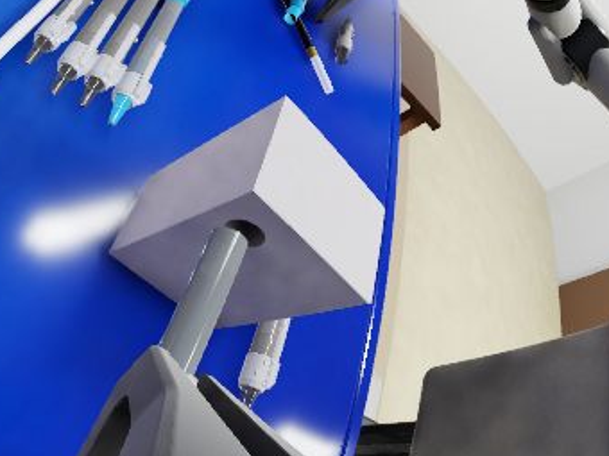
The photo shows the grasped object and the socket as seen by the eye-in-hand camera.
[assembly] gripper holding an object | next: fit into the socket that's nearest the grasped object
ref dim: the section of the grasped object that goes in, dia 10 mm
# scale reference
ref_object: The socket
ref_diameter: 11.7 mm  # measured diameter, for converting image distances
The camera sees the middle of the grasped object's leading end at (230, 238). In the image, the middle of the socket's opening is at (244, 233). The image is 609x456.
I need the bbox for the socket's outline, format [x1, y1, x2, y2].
[223, 219, 265, 247]
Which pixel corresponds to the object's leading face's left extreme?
(212, 231)
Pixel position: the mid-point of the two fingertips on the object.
(165, 378)
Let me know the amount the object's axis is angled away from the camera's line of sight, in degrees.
60
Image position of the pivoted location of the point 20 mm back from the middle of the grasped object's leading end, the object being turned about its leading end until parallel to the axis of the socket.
(204, 303)
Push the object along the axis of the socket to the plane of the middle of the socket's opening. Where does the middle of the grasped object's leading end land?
(233, 228)
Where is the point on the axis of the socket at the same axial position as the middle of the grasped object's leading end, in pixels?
(240, 243)
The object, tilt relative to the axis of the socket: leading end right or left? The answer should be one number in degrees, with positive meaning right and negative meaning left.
+2
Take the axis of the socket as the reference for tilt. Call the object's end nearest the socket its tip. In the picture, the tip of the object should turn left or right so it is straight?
left
